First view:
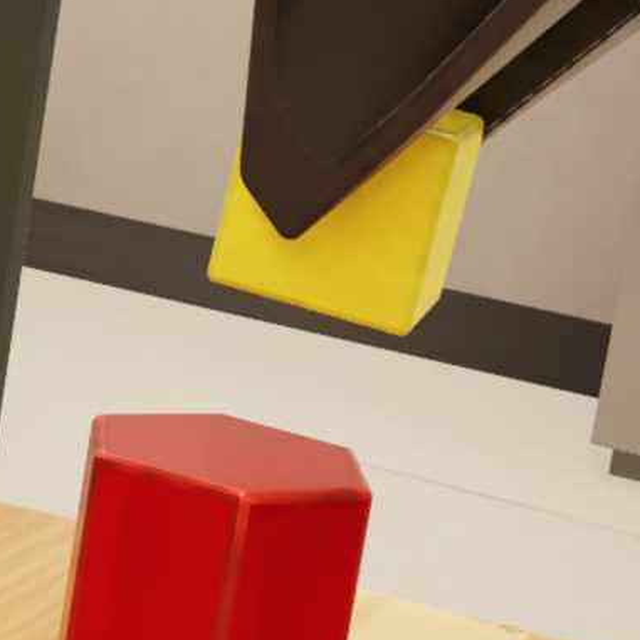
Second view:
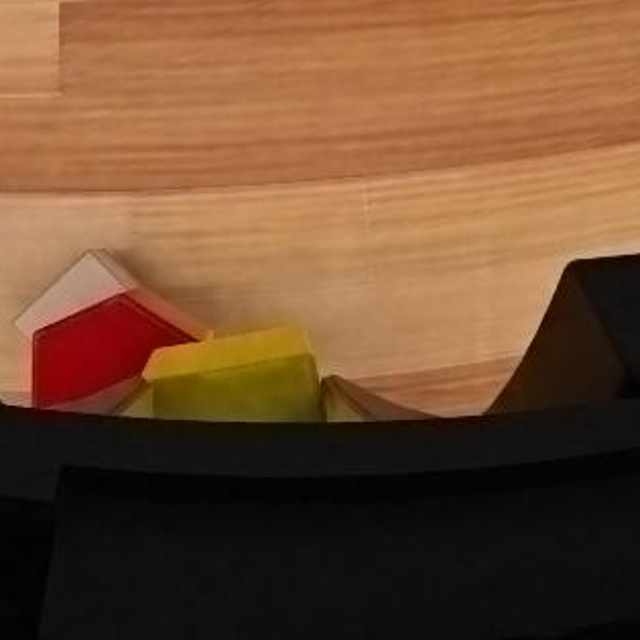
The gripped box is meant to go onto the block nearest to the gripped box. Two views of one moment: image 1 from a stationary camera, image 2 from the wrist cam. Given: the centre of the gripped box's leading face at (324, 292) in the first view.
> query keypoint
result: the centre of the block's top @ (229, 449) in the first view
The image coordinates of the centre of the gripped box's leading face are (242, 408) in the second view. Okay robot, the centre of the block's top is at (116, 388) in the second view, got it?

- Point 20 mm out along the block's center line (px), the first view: (253, 307)
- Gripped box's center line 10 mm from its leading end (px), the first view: (341, 226)
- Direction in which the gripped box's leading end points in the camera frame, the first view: [-0.24, 0.95, 0.21]
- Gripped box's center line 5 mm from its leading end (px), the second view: (242, 414)
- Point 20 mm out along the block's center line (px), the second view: (102, 404)
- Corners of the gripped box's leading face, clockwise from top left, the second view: (152, 347), (302, 322), (331, 462), (183, 488)
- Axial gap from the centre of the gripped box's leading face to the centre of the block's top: 19.0 mm
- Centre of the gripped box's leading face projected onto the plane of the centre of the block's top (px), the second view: (242, 392)
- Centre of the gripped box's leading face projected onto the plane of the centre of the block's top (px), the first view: (303, 419)
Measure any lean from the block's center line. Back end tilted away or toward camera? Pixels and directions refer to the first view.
toward
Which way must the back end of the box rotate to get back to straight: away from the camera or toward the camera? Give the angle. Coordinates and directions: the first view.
Away from the camera, 2°
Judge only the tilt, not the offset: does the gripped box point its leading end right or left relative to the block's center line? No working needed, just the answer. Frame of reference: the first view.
Left
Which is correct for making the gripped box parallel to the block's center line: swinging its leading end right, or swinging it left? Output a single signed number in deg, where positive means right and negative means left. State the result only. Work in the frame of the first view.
5
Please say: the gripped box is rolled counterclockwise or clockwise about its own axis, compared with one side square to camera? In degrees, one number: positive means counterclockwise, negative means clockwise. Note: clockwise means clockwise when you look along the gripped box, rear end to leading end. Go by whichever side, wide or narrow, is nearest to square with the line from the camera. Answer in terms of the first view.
-9
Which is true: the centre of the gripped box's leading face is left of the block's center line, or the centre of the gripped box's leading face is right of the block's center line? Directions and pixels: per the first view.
Right
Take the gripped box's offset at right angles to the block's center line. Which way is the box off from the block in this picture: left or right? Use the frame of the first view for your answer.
right
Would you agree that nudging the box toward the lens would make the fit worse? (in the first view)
No
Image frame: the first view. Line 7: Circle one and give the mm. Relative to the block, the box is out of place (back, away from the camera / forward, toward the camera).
Back, away from the camera, 24.5 mm
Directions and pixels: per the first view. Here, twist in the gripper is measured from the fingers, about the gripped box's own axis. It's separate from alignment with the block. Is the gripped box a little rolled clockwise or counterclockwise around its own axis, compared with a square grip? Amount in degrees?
12° counterclockwise
